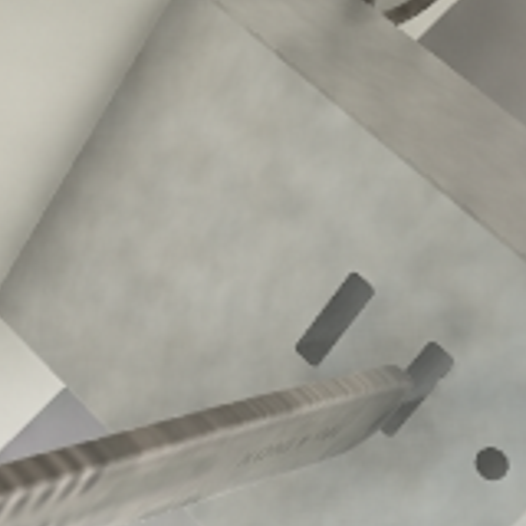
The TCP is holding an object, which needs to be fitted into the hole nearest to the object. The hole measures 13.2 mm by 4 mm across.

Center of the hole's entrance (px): (410, 389)
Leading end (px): (387, 403)
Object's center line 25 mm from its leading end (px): (291, 430)
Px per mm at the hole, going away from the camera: 7.8
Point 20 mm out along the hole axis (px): (328, 418)
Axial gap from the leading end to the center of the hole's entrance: 7.5 mm
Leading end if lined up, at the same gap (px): (381, 400)
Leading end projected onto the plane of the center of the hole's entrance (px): (416, 393)
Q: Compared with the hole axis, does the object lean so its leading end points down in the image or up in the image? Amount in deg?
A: Down, 1°
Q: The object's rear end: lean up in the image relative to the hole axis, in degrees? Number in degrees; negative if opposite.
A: 1
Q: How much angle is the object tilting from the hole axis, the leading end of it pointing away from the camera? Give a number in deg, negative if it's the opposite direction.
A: 5
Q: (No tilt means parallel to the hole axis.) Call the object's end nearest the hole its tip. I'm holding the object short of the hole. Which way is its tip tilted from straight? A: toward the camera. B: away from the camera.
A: B
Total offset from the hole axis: 0.8 mm
